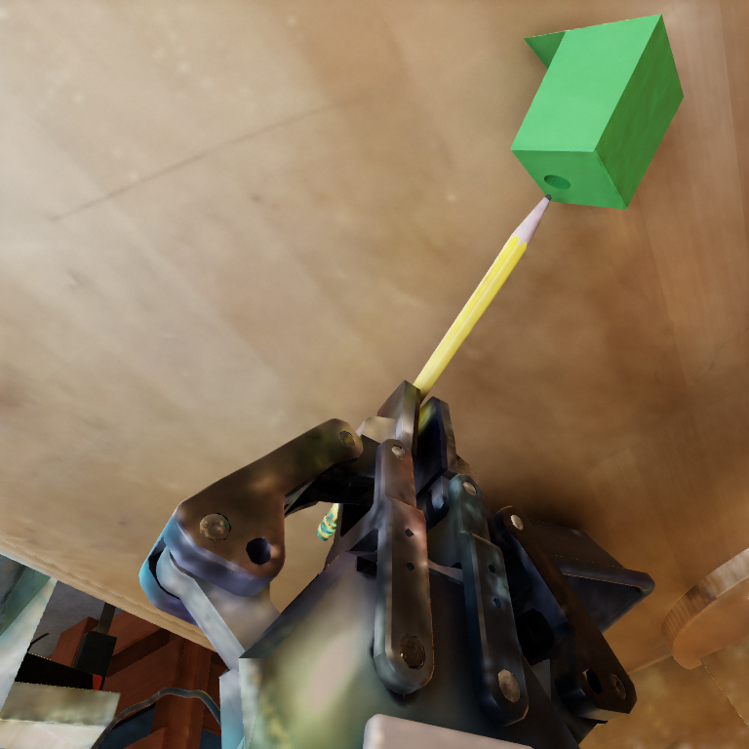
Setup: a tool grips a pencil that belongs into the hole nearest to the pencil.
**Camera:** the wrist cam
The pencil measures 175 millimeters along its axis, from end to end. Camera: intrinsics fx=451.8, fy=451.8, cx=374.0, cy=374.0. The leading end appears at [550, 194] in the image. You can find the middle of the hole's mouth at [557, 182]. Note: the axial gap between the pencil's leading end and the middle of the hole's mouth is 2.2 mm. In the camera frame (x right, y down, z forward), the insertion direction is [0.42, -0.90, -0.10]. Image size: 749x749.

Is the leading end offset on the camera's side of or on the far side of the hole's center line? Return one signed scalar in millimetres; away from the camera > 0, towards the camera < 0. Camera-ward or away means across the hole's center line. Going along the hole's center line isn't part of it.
5.2
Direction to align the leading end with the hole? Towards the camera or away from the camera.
towards
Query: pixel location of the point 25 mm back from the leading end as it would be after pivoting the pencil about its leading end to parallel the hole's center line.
[515, 265]
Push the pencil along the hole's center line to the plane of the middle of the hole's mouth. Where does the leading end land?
[553, 188]
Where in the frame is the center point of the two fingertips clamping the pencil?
[410, 407]
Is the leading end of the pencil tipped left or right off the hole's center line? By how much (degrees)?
right, 9 degrees
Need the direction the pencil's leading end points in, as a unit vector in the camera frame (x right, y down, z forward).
[0.48, -0.78, -0.41]
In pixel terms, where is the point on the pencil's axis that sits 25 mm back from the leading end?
[504, 262]
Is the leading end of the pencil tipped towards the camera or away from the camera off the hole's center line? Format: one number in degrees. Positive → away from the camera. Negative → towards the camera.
-18
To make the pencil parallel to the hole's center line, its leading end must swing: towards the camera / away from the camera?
away
